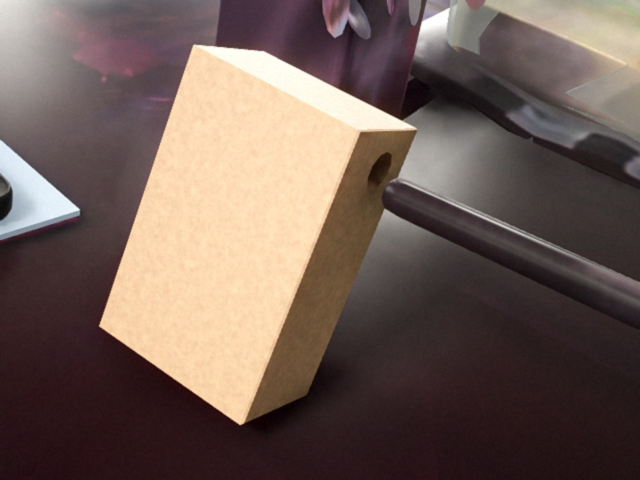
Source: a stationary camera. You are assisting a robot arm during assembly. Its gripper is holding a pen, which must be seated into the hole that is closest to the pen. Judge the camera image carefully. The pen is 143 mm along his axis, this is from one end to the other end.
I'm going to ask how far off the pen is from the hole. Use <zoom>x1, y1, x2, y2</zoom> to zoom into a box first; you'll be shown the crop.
<zoom>330, 70, 510, 250</zoom>
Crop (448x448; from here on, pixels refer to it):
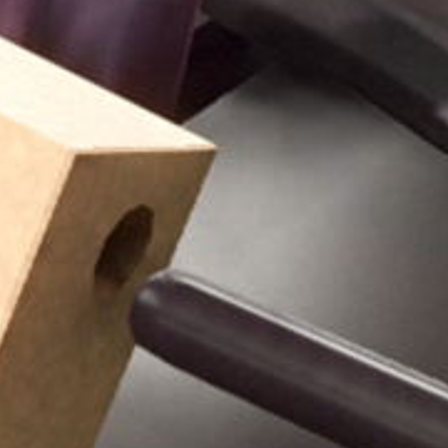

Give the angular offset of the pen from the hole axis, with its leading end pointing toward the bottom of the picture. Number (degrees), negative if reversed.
3

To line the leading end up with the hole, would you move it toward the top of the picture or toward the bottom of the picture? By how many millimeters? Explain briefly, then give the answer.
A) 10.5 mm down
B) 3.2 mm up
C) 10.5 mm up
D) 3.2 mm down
Leading end at (151, 305), hole at (123, 251)
Gap along the axis ≈ 5.4 mm
Pushed straight in, it lands at (105, 280)
Its miss has a component of 34.3 px toward the bottom of the picture
Scale that way ≈ 10.62 px/mm
Offset = 34.3 / 10.62 = 3.2 mm
So: B

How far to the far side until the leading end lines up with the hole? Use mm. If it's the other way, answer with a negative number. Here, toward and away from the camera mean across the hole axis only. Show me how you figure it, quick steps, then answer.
Leading end at (151, 305), hole at (123, 251)
Gap along the axis ≈ 5.4 mm
Pushed straight in, it lands at (105, 280)
Its miss has a component of 2.3 px to the near side
Scale that way ≈ 4.12 px/mm
Offset = 2.3 / 4.12 = 0.6 mm
So: 0.6

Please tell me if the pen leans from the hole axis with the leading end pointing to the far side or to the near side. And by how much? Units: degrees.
Far side, 10°
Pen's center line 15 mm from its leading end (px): (280, 364)
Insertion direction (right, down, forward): [-0.79, -0.46, 0.40]
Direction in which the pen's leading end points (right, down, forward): [-0.74, -0.38, 0.55]
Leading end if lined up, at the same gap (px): (169, 276)
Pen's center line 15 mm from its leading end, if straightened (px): (286, 378)
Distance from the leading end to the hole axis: 3.3 mm
